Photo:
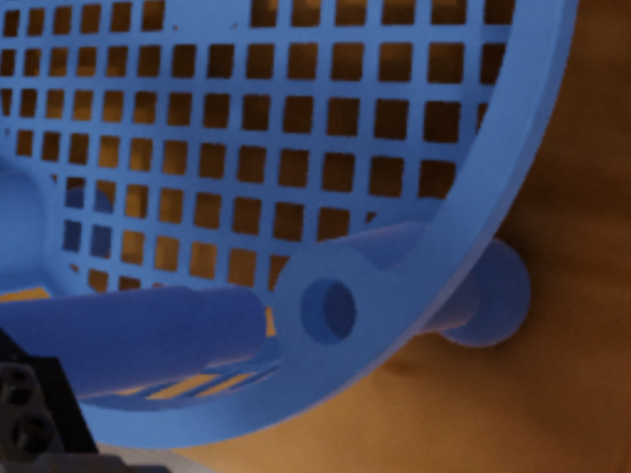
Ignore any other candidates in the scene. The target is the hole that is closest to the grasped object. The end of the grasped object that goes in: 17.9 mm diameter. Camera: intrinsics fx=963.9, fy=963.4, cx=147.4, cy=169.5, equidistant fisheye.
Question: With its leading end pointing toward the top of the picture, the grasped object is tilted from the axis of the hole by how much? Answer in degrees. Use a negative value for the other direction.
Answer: 2
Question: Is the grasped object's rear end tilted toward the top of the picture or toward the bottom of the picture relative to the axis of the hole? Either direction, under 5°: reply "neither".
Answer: neither
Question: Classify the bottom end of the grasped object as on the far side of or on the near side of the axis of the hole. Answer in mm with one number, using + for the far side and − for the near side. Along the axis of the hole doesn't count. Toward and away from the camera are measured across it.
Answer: -5.1
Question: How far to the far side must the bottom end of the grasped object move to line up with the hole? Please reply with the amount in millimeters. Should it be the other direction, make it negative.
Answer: 5.1
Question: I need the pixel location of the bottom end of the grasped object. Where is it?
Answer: (241, 322)
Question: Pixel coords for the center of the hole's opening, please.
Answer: (327, 311)
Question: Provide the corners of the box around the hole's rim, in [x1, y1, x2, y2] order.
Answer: [300, 278, 355, 344]
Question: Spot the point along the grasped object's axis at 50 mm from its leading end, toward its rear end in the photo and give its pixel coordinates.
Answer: (74, 347)
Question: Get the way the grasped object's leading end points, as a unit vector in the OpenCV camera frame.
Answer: [0.74, 0.01, 0.67]
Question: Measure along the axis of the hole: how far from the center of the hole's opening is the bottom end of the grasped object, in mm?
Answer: 44.7 mm
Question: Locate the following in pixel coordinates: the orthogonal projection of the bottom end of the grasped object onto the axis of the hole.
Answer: (225, 323)
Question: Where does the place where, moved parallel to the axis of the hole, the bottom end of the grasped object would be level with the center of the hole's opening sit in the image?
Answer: (342, 310)
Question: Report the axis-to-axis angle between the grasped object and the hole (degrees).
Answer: 4°
